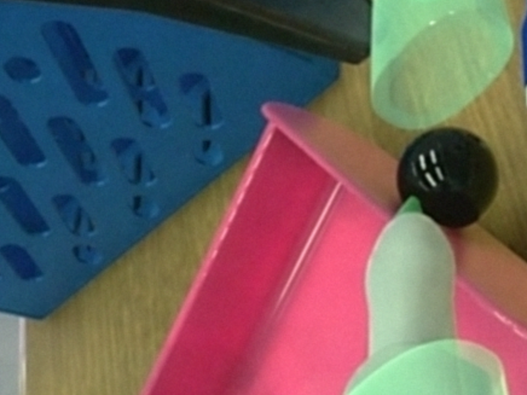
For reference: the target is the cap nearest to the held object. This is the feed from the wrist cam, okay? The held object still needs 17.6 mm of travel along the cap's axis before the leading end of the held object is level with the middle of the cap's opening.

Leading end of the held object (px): [406, 204]
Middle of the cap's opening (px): [441, 72]
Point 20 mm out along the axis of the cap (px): [452, 165]
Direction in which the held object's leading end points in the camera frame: [-0.05, -0.71, 0.70]
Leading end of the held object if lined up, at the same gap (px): [451, 153]
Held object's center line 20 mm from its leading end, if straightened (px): [414, 313]
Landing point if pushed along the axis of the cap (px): [400, 122]
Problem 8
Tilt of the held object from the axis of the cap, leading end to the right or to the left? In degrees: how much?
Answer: Right, 1°
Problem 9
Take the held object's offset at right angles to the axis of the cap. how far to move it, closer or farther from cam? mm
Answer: closer, 9.1 mm
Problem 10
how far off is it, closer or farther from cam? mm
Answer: farther, 9.1 mm
